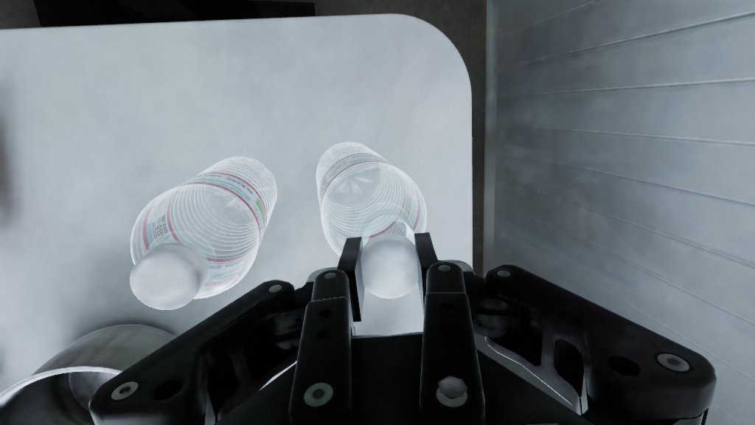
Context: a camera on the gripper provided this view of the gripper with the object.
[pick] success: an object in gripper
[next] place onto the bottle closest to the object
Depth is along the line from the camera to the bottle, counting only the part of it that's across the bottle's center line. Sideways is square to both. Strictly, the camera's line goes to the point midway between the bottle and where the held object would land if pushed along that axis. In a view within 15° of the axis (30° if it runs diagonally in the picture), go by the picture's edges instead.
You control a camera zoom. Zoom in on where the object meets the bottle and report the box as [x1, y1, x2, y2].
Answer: [320, 190, 450, 320]
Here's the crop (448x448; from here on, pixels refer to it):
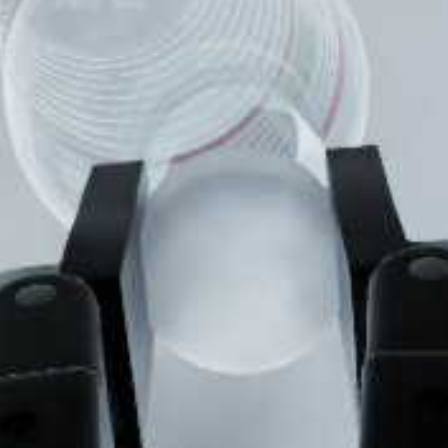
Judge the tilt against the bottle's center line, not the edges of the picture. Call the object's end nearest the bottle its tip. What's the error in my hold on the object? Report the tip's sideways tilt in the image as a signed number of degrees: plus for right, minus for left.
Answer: 9°
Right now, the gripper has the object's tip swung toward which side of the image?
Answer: Right
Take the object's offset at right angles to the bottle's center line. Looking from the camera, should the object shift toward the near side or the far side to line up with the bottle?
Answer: Near side
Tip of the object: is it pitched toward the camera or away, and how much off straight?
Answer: Away, 11°
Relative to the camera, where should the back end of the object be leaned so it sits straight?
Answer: Away from the camera
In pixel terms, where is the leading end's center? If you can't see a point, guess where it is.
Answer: (240, 246)
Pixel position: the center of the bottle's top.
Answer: (231, 162)
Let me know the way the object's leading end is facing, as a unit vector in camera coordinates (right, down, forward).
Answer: [0.03, -0.19, 0.98]
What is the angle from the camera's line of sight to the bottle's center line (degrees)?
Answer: 24
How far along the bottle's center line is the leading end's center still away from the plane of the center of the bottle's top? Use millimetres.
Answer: 16.1 mm
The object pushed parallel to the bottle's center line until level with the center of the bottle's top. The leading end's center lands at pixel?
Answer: (215, 201)
